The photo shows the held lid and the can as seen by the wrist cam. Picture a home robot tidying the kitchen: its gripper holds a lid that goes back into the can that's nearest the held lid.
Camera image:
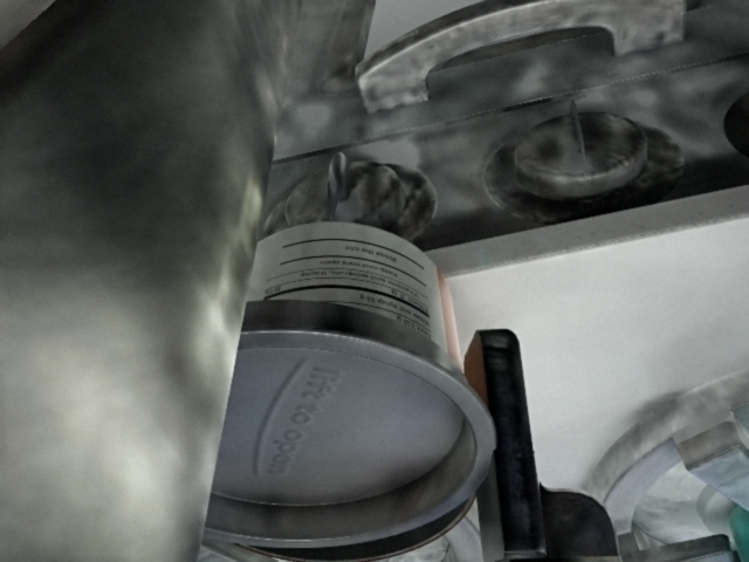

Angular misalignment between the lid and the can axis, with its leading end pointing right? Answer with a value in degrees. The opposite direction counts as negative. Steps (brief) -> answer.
Leading end at (295, 419)
10 mm back along its center line: (292, 473)
If it were straight, that would be at (291, 470)
The difference has a component of 1.1 px right
At about 6.31 px/mm, that's 1.1 / 6.31 = 0.2 mm
Its rear end leans asin(0.2 / 10) = 1° that way, so its leading end points left
=> -1

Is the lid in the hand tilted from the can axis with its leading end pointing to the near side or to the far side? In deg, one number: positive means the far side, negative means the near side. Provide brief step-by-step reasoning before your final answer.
If it were straight, the lid would be seen about 52° from end-on
It's seen about 57° from end-on
Its rear end leans 57 - 52 = 5° to the far side, so its leading end points to the near side
=> -5

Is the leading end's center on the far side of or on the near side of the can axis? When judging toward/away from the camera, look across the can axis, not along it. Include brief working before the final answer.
Leading end at (295, 419), can at (329, 487)
Gap along the axis ≈ 9.9 mm
Pushed straight in, it lands at (299, 376)
Its miss has a component of 109.3 px to the near side
Scale that way ≈ 3.11 px/mm
Offset = 109.3 / 3.11 = 35.1 mm
=> Near side

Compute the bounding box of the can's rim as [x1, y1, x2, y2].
[184, 394, 472, 557]

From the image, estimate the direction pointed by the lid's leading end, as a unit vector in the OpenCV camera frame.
[-0.03, -0.71, 0.70]
